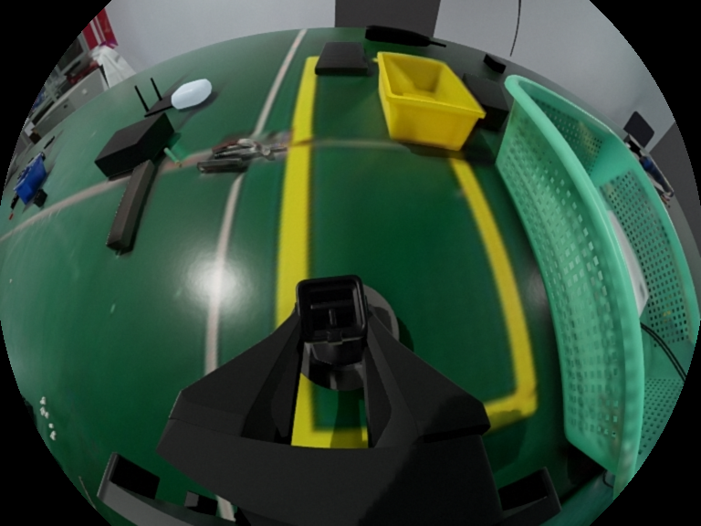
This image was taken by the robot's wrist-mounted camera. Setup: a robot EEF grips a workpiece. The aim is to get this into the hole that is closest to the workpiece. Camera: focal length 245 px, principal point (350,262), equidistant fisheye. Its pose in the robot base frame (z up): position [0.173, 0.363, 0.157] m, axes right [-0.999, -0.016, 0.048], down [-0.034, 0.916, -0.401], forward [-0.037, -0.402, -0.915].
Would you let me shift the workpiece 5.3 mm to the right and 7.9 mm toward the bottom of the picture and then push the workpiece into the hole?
Yes. It's already straight, so go ahead.
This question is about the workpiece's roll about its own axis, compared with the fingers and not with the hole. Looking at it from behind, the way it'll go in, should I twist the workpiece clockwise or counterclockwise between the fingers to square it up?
clockwise
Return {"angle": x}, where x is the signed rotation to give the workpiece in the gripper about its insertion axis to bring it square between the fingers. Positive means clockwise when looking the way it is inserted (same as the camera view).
{"angle": 9.0}
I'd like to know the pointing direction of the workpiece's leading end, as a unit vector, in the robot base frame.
[-0.02, 0.00, -1.00]
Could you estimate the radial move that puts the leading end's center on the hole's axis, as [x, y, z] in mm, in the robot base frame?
[-5.4, 7.8, 0.0]
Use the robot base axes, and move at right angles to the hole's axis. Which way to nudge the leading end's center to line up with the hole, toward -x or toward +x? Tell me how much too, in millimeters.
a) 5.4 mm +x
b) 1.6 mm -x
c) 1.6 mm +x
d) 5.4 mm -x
d
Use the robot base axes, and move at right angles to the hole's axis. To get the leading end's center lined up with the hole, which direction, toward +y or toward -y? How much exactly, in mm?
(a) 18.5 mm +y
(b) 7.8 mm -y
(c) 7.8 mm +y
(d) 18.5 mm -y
c
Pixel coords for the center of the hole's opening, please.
(343,334)
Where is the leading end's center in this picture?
(333,317)
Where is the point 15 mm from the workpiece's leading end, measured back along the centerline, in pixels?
(332,311)
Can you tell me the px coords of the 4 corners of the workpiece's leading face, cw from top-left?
(305,296), (356,290), (362,338), (309,344)
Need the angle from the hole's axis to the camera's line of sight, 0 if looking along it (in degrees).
7.1
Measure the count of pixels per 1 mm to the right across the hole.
1.9
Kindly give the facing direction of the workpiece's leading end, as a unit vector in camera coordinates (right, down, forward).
[-0.03, 0.40, 0.92]
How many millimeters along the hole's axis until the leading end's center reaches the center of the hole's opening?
Unclear from nearly end-on: roughly 0 to 13 mm. A side view would help.
